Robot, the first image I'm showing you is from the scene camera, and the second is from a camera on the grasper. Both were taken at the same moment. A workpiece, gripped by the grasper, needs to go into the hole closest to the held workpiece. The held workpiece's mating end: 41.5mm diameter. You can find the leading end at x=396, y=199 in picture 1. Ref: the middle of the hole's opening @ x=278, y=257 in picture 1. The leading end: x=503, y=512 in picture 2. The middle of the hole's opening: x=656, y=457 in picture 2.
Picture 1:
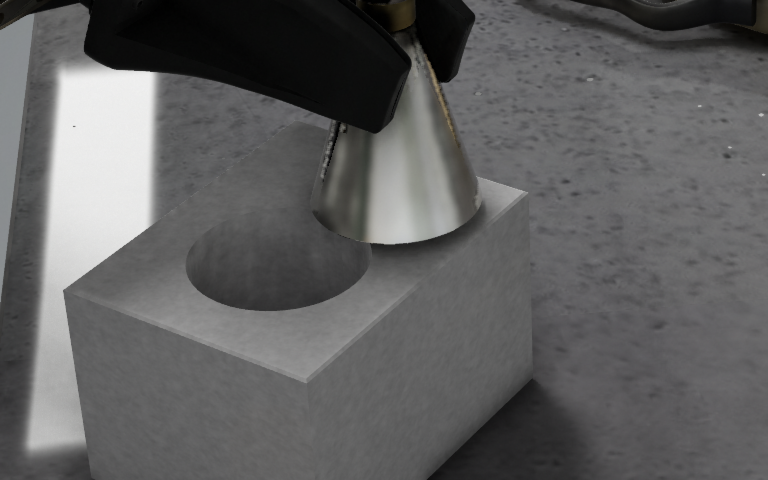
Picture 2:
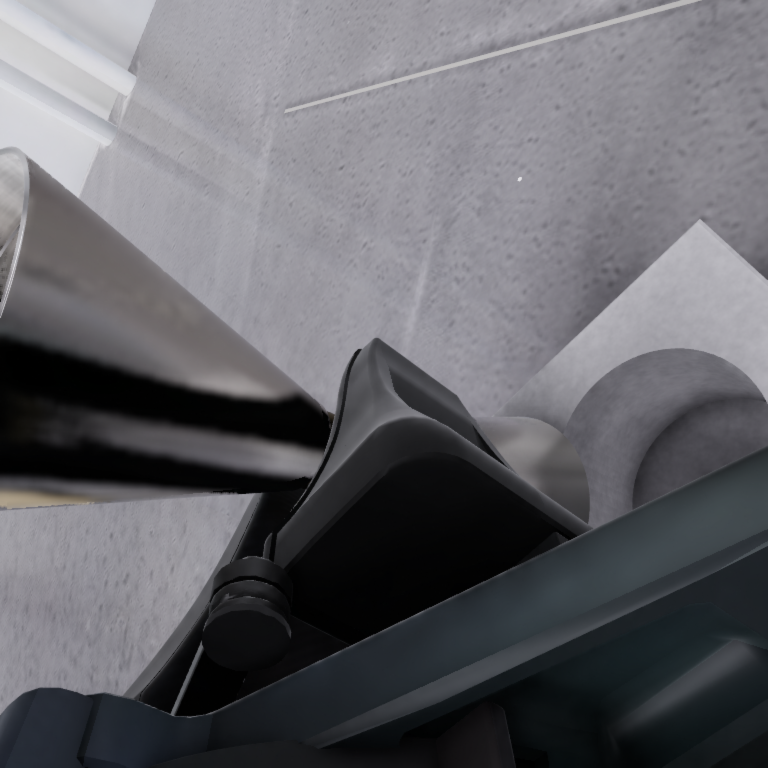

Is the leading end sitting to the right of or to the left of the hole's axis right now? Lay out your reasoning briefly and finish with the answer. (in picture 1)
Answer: Leading end at x=396, y=199, hole at x=278, y=257
Gap along the axis ≈ 2.6 mm
Pushed straight in, it lands at x=396, y=208
Its miss has a component of 121.5 px right
Scale that way ≈ 4.19 px/mm
Offset = 121.5 / 4.19 = 29.0 mm
So: right
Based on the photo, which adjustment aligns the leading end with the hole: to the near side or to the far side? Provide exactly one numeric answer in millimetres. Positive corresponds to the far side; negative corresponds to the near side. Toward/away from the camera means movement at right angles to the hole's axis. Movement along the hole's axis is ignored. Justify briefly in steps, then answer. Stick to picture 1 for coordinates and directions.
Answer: Picture 1: leading end at x=396, y=199, hole at x=278, y=257
Picture 2: leading end at x=503, y=512, hole at x=656, y=457
Let g be the gap along the axis, d the offset away from picture 1's camera, and s the offset to the right in picture 1
s ≈ 29.0 mm
In picture 1 it looks 11.5 mm out along the axis: 0.84 g + 0.55 d - 0.02 s = 11.5
In picture 2 it looks 25.5 mm across the axis (down is positive): 0.96 d + 0.28 s = 25.5
Solving: g = 2.5 mm, d = 18.1 mm
So: -18.1
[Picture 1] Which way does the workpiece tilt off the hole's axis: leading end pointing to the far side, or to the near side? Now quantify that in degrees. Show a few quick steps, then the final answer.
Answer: Leading end at x=396, y=199
50 mm back along its center line: x=386, y=12
If it were straight, that would be at x=385, y=14
The difference has a component of 2.1 px to the far side
At about 2.02 px/mm, that's 2.1 / 2.02 = 1.0 mm
Its tail end leans asin(1.0 / 50) = 1° that way, so its leading end points to the near side
So: 1° to the near side
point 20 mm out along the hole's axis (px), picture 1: x=272, y=185
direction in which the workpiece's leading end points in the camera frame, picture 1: [0.05, 0.85, 0.53]
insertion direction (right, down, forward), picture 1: [0.05, 0.84, 0.54]
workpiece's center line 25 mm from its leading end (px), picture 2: x=424, y=485
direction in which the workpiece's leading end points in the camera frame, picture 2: [0.70, 0.30, 0.65]
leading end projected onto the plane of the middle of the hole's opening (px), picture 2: x=510, y=514
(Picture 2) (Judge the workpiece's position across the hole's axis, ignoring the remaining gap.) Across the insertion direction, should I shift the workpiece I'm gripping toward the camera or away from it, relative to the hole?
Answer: I should shift it toward the camera.
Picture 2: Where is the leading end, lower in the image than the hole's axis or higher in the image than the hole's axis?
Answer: lower
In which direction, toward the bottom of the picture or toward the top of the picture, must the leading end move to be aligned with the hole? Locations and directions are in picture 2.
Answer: up
